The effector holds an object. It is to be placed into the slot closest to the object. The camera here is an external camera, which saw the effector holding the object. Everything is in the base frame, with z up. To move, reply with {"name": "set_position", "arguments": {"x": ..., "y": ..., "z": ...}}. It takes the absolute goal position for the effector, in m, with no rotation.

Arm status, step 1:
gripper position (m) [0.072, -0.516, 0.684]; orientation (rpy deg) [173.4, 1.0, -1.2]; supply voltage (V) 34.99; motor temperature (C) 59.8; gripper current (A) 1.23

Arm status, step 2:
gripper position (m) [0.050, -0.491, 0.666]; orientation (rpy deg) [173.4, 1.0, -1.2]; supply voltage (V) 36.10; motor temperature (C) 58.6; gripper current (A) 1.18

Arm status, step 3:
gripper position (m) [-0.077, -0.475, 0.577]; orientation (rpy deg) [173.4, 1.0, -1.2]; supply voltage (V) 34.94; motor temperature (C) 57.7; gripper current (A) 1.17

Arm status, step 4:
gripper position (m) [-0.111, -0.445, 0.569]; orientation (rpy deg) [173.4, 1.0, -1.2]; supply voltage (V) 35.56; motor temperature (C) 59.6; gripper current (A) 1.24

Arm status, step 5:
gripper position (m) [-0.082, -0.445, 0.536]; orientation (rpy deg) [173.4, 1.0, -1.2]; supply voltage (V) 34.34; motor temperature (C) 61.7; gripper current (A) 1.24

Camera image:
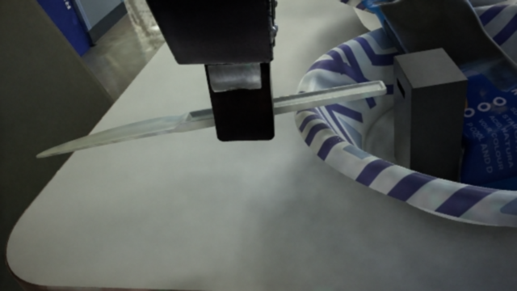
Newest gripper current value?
1.24 A

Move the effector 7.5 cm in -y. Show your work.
Now at [-0.082, -0.445, 0.536]
Move by [0.000, -0.075, 0.000]
x: -0.082 + 0.000 = -0.082
y: -0.445 - 0.075 = -0.520
z: 0.536 + 0.000 = 0.536
Final answer: {"name": "set_position", "arguments": {"x": -0.082, "y": -0.520, "z": 0.536}}

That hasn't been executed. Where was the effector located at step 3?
[-0.077, -0.475, 0.577]
